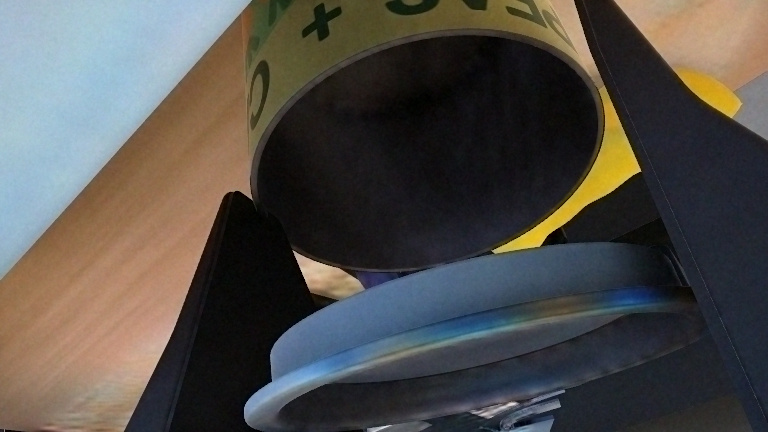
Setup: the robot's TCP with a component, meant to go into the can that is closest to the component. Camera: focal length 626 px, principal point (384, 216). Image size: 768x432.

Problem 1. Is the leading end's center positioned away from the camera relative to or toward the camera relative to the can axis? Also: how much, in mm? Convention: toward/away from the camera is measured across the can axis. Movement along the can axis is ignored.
toward, 3.5 mm
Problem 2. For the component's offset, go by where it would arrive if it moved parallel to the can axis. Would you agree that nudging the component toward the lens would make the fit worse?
Yes
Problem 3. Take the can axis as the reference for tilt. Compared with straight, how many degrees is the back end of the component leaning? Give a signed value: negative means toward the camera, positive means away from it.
+12°
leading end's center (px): (468, 323)
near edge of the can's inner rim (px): (394, 46)
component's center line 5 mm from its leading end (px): (476, 356)
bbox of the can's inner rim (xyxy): [259, 38, 597, 269]
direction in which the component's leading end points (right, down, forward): [-0.19, -0.89, 0.41]
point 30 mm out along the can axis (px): (470, 322)
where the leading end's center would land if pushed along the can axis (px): (425, 166)
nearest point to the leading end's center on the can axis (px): (473, 332)
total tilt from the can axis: 12°
